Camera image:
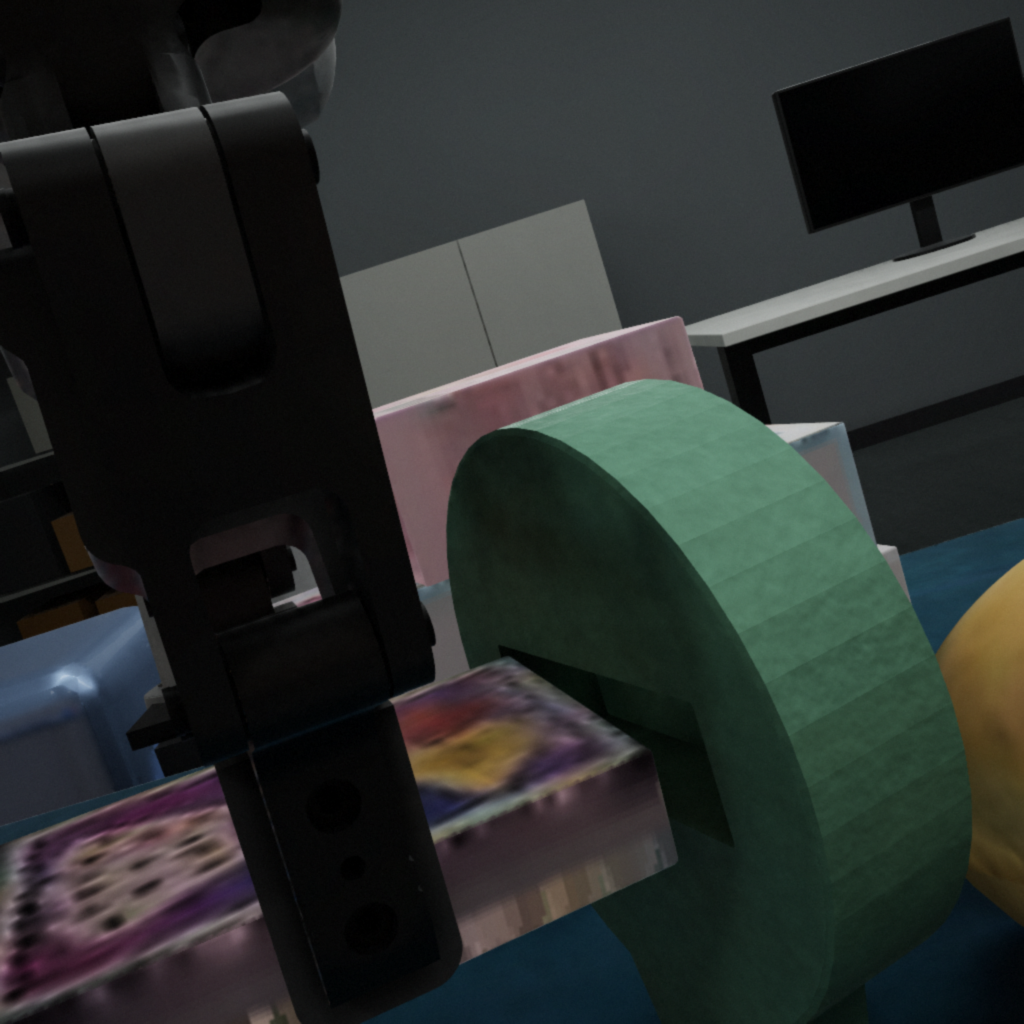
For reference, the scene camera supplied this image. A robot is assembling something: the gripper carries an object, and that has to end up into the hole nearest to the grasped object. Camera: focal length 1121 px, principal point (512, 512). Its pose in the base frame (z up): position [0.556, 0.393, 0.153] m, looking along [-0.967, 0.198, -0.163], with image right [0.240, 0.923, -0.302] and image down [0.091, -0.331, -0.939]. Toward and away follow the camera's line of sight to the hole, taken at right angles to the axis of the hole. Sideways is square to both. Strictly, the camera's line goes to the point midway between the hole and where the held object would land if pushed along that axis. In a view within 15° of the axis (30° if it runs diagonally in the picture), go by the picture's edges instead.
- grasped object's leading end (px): (586, 741)
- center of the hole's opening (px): (598, 731)
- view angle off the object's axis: 72°
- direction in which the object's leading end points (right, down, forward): [0.90, -0.30, 0.31]
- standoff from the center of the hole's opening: 4 mm
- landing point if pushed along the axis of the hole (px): (605, 731)

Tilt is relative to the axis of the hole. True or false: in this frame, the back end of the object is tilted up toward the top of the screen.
True

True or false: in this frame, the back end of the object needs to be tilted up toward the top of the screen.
False

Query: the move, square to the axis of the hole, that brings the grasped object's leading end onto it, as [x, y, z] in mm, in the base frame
[-2.5, -0.5, -0.5]

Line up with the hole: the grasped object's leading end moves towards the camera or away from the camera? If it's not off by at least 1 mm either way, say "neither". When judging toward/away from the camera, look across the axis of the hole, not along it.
away

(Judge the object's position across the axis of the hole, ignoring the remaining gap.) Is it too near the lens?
Yes

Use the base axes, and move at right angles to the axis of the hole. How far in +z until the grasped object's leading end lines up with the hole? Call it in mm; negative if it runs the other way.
-1

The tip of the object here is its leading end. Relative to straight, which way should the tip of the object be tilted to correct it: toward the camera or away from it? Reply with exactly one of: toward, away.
away

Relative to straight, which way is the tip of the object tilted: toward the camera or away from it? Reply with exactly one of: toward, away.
toward

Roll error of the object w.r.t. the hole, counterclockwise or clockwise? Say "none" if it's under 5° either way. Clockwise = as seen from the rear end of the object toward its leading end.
none

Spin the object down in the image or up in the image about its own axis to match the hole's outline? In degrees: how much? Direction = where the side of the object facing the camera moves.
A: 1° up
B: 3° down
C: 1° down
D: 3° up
D

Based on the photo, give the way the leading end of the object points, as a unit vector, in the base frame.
[-0.11, 0.99, -0.04]

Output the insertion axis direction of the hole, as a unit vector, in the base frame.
[-0.21, 0.98, 0.00]
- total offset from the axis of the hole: 3 mm
